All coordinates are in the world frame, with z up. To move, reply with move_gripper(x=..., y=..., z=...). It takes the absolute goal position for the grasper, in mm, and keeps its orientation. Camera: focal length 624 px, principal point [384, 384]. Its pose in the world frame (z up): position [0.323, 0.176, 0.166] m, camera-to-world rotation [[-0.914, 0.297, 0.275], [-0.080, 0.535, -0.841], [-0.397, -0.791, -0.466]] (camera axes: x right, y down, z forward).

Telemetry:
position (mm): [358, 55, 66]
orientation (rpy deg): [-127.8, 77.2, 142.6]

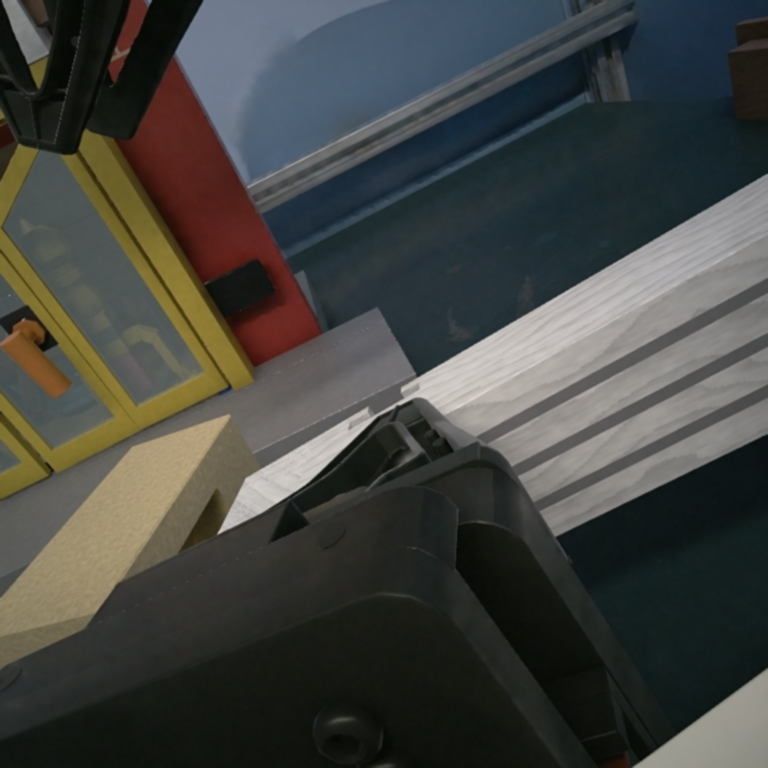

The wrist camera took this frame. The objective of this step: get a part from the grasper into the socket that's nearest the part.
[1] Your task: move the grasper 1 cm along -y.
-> move_gripper(x=358, y=45, z=66)
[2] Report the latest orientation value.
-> [-127.8, 77.2, 142.6]
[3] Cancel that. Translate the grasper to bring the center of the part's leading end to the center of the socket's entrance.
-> move_gripper(x=380, y=48, z=58)
